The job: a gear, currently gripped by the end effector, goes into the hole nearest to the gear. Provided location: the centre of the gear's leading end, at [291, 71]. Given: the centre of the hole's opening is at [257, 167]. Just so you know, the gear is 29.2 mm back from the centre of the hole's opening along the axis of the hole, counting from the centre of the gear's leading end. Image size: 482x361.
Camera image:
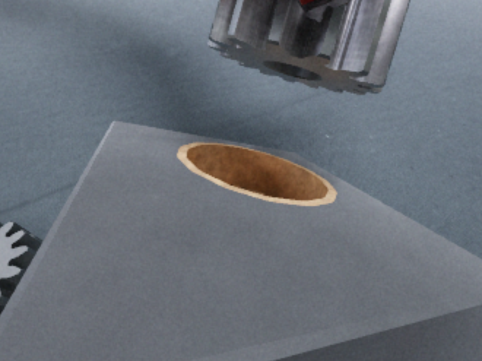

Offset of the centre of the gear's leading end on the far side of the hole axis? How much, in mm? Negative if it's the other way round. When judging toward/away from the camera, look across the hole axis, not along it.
-14.5
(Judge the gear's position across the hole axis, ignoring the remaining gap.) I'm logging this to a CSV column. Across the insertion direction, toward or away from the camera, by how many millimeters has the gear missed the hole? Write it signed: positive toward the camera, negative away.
14.5
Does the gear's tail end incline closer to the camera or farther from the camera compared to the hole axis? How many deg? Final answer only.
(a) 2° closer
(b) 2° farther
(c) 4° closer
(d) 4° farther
b
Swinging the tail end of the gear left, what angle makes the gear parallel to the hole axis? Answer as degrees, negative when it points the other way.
1
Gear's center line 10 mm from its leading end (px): [302, 31]
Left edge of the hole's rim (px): [190, 147]
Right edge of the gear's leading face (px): [376, 94]
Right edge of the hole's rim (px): [327, 186]
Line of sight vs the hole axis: 75°
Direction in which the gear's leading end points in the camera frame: [-0.28, 0.96, 0.04]
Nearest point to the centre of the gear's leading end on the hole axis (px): [283, 75]
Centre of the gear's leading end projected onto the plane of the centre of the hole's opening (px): [260, 183]
